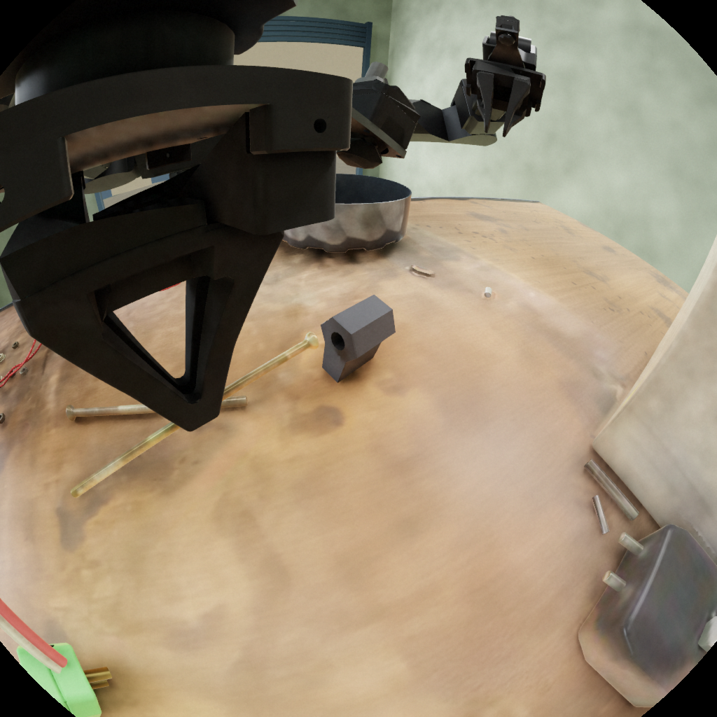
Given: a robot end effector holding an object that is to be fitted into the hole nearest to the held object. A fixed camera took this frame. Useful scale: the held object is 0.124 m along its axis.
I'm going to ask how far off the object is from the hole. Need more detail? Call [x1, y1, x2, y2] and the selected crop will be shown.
[240, 270, 370, 400]
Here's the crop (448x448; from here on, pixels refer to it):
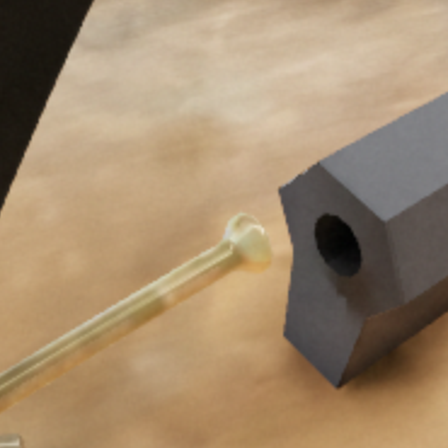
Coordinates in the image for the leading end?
x=256, y=240
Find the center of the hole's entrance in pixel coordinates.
x=337, y=245
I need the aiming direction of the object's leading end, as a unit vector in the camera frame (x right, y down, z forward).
[0.71, -0.48, 0.51]
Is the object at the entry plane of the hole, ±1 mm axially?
No
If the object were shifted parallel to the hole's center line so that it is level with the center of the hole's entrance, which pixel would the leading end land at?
x=309, y=209
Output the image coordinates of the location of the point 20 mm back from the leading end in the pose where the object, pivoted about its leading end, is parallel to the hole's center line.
x=131, y=313
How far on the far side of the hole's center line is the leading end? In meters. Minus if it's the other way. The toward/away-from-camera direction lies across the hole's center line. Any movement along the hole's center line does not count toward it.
0.0013
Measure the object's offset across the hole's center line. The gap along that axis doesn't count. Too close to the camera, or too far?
Too far.
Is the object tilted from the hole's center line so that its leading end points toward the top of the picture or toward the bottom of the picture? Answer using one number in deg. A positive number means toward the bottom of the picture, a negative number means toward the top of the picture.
0
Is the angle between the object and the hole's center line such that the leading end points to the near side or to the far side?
Near side
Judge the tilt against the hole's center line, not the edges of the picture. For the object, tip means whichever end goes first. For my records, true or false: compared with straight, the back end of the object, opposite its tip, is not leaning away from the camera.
False
